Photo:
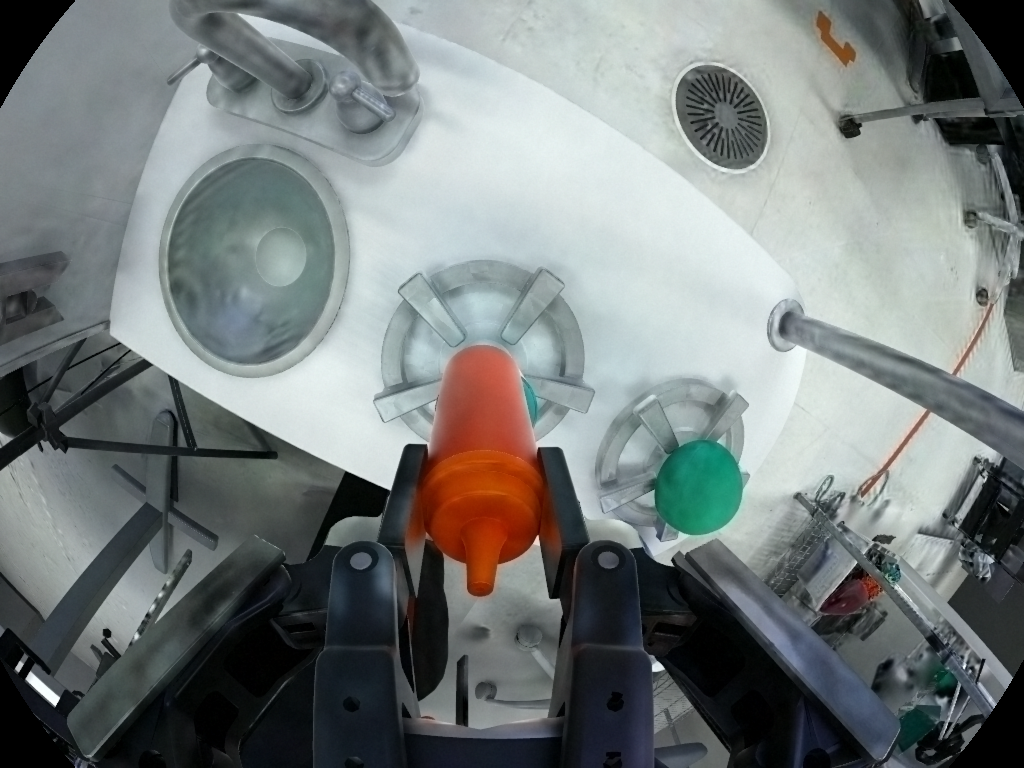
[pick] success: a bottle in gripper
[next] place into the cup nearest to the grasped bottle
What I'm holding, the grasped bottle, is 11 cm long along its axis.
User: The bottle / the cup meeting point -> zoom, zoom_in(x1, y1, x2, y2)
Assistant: zoom_in(200, 260, 630, 690)
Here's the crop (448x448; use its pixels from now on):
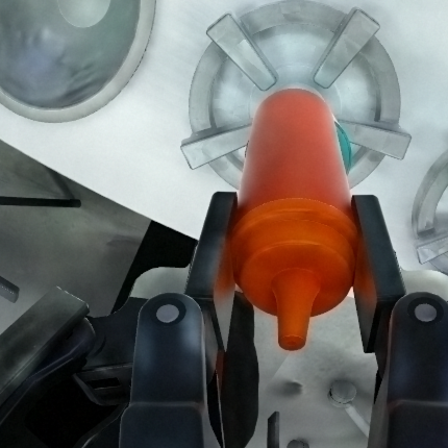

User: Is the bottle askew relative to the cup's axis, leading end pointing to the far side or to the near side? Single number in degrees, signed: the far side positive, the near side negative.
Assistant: -1

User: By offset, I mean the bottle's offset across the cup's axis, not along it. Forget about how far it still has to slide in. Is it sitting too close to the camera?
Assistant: Yes

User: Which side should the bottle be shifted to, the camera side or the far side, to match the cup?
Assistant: The far side, 16.9 mm.

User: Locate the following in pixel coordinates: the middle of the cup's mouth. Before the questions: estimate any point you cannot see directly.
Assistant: (298, 160)

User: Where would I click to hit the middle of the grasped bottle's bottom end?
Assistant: (293, 126)

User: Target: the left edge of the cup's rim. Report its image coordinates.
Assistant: (247, 163)

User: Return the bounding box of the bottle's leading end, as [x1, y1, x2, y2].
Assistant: [252, 87, 333, 163]

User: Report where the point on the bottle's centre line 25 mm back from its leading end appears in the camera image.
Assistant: (295, 150)

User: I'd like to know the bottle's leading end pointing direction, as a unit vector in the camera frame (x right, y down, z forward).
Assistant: [-0.10, -0.35, 0.93]

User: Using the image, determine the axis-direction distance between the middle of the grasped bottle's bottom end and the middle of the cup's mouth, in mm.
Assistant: 2.2

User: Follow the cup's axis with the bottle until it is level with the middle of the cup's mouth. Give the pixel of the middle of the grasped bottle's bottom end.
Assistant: (293, 124)

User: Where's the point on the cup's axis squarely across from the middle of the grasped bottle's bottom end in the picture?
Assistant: (298, 162)
